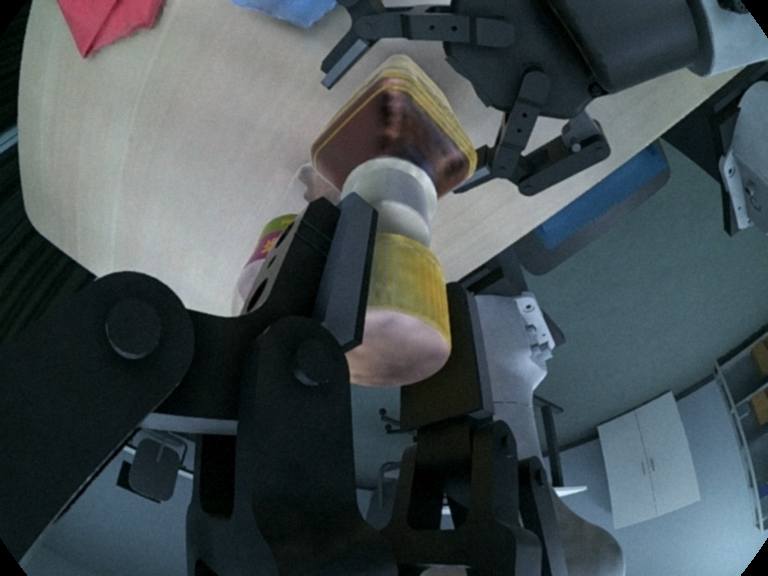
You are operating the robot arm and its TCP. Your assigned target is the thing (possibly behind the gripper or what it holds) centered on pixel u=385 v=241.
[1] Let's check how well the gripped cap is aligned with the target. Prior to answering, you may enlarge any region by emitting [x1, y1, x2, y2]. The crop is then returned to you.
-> [270, 160, 510, 400]
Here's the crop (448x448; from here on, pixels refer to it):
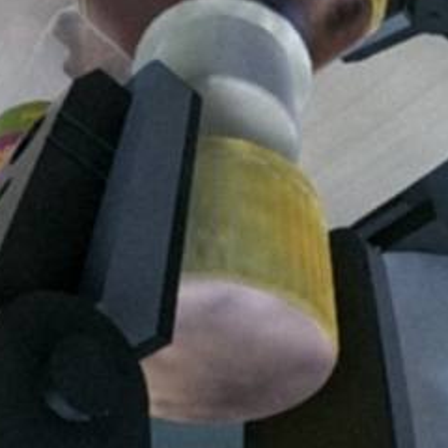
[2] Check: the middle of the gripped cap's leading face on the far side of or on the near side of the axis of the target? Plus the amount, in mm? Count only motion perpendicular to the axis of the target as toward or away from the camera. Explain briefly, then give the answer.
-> Leading end at (209, 229), target at (215, 151)
Gap along the axis ≈ 12.4 mm
Pushed straight on, it lands at (214, 171)
Its miss has a component of 20.4 px to the far side
Scale that way ≈ 5.14 px/mm
Offset = 20.4 / 5.14 = 4.0 mm
So: far side, 4.0 mm
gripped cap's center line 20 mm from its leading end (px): (201, 351)
